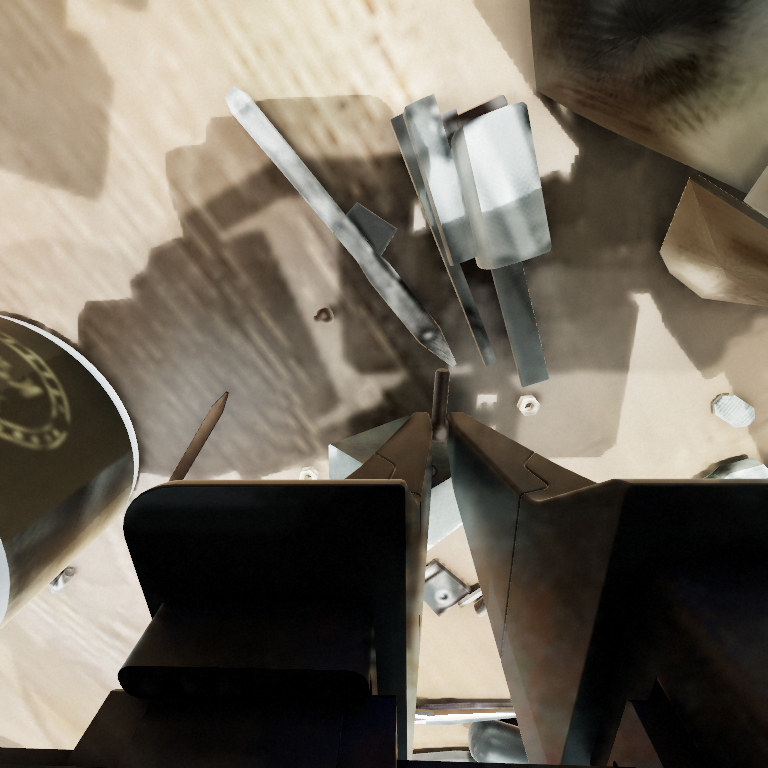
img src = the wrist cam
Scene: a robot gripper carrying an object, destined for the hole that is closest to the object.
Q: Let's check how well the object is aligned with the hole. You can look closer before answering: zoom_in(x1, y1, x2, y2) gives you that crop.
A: zoom_in(360, 340, 520, 500)
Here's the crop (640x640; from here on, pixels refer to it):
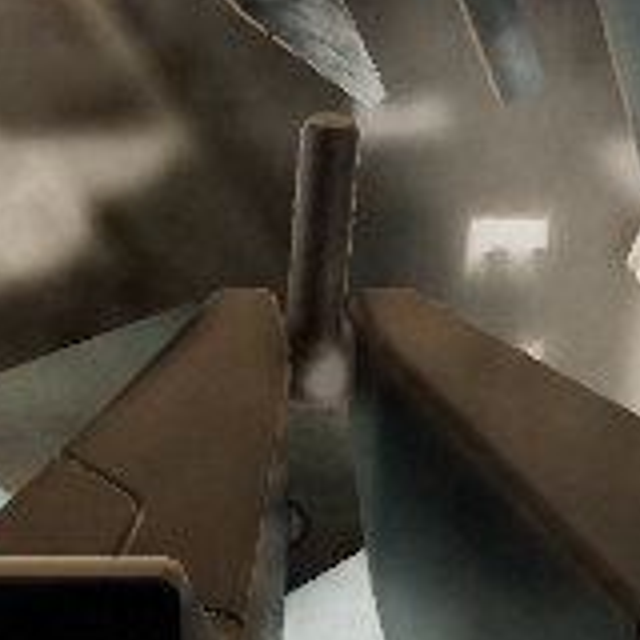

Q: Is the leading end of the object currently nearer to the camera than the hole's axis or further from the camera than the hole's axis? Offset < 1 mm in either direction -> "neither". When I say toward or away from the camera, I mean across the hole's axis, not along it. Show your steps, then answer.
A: Leading end at (309,388), hole at (246,520)
Gap along the axis ≈ 8.9 mm
Pushed straight in, it lands at (299,498)
Its miss has a component of 27.3 px further from the camera
Scale that way ≈ 7.16 px/mm
Offset = 27.3 / 7.16 = 3.8 mm
Answer: Further

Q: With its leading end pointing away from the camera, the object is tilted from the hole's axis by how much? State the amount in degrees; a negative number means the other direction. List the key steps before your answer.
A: Leading end at (309,388)
20 mm back along its center line: (331,122)
If it were straight, that would be at (331,119)
The difference has a component of 3.0 px nearer to the camera
At about 4.16 px/mm, that's 3.0 / 4.16 = 0.7 mm
Its back end leans asin(0.7 / 20) = 2° that way, so its leading end points further from the camera
Answer: +2
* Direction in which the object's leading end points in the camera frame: [-0.03, 0.94, 0.35]
